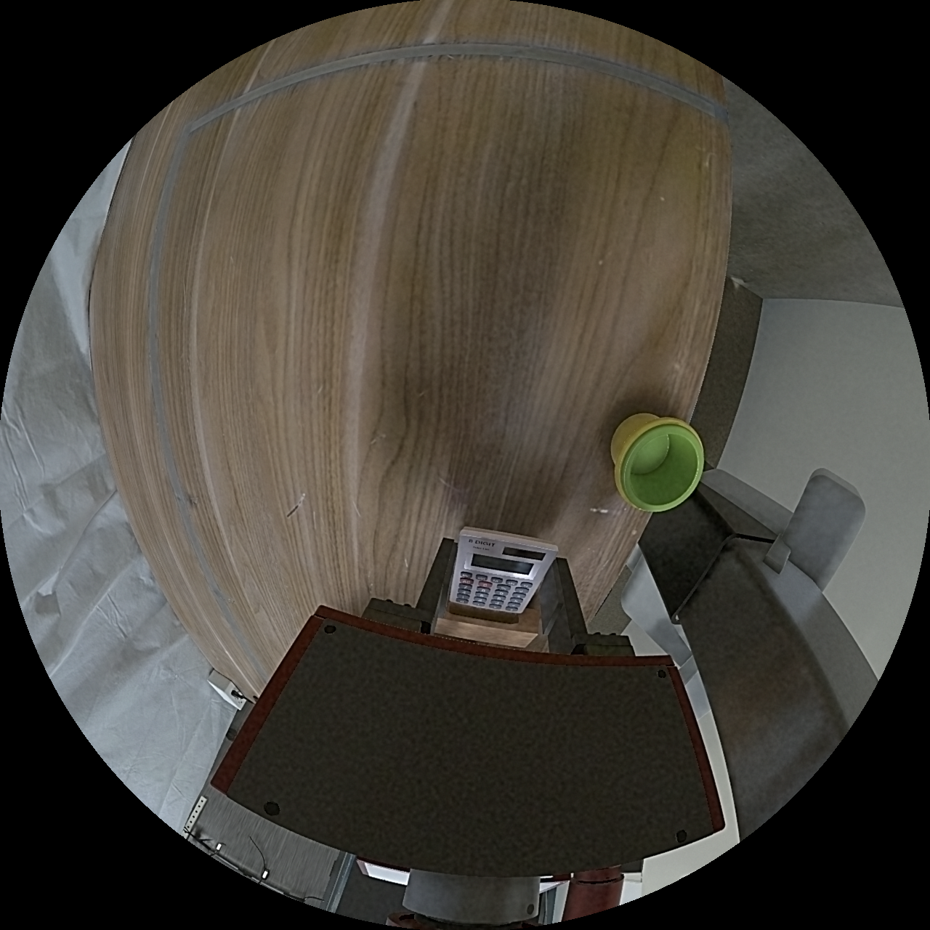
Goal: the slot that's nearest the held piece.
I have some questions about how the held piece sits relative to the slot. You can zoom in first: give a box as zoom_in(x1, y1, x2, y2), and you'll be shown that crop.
zoom_in(400, 490, 550, 640)
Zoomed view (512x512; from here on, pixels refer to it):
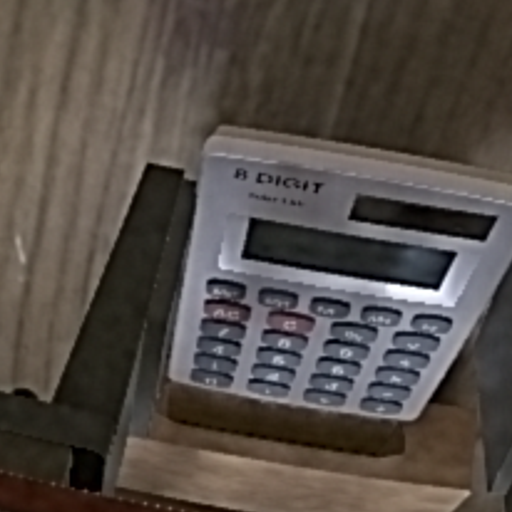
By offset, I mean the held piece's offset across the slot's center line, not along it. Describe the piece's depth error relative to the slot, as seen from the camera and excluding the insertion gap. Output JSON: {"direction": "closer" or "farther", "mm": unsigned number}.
{"direction": "farther", "mm": 4.2}
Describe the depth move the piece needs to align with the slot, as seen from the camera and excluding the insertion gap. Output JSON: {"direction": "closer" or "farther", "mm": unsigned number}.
{"direction": "closer", "mm": 4.2}
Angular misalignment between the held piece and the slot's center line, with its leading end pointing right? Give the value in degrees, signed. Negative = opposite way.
-1
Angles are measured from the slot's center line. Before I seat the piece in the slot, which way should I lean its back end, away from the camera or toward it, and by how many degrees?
Toward the camera, by 4 degrees.
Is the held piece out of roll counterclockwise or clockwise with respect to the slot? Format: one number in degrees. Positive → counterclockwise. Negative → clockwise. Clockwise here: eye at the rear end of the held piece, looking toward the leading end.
+1
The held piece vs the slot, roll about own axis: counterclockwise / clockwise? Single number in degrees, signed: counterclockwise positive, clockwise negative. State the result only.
+1
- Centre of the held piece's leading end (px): (292, 393)
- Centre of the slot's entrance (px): (281, 421)
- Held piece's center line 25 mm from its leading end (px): (312, 342)
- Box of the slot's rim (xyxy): [155, 381, 405, 456]
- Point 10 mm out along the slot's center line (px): (287, 406)
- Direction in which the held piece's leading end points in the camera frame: [-0.10, 0.75, 0.65]
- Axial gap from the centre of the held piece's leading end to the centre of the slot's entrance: 8.2 mm
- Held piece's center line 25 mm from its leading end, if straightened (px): (308, 349)
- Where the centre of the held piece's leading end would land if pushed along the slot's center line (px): (287, 405)
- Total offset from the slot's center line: 4.2 mm
